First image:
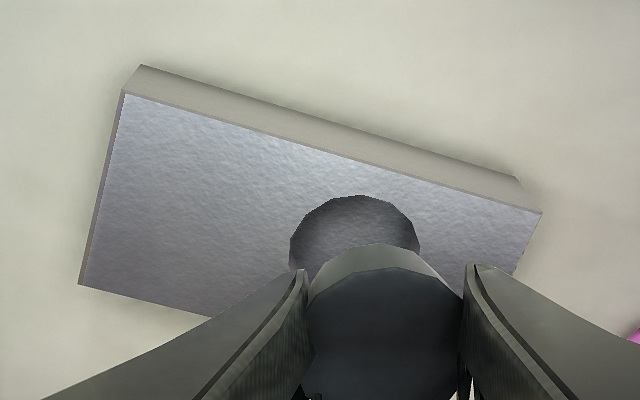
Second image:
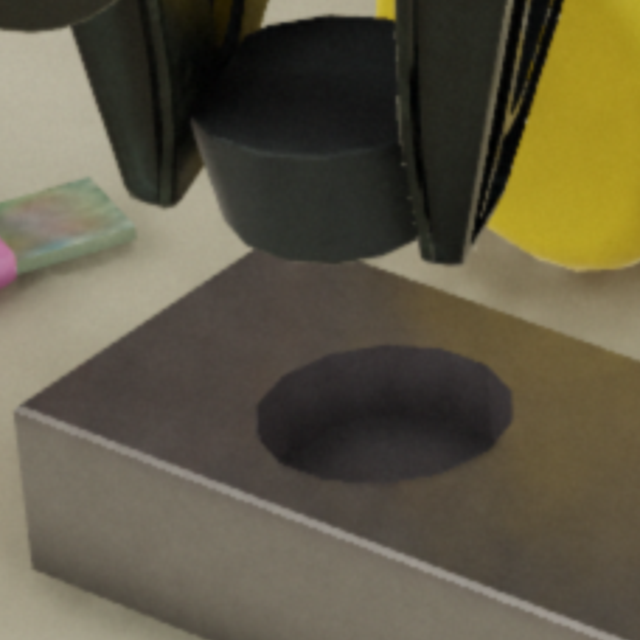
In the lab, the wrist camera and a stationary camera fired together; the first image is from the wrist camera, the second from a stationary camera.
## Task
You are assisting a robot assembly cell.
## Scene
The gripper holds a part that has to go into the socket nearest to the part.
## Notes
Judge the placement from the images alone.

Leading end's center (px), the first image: [373, 301]
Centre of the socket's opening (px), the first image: [354, 255]
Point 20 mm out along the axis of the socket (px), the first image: [366, 322]
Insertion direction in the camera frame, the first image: [-0.04, -0.40, 0.92]
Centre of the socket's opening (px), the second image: [384, 413]
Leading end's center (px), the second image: [337, 210]
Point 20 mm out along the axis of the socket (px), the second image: [367, 206]
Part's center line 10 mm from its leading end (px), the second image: [327, 104]
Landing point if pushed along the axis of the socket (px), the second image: [356, 441]
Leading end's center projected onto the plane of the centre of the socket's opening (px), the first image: [358, 229]

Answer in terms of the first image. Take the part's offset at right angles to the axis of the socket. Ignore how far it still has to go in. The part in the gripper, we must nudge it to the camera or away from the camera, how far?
Away from the camera, 4.5 mm.

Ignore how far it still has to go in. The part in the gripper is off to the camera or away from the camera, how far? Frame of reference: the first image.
To the camera, 4.5 mm.

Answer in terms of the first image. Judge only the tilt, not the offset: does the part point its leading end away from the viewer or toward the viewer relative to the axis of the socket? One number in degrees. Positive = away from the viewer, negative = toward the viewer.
1

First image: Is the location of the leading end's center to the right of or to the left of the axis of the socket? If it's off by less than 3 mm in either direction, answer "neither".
neither

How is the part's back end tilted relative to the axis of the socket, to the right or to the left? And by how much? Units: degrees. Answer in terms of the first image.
0°

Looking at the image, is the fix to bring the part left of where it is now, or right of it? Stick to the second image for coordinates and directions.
The fix is to bring it right.

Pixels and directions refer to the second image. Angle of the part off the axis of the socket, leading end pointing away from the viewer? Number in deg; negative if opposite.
1
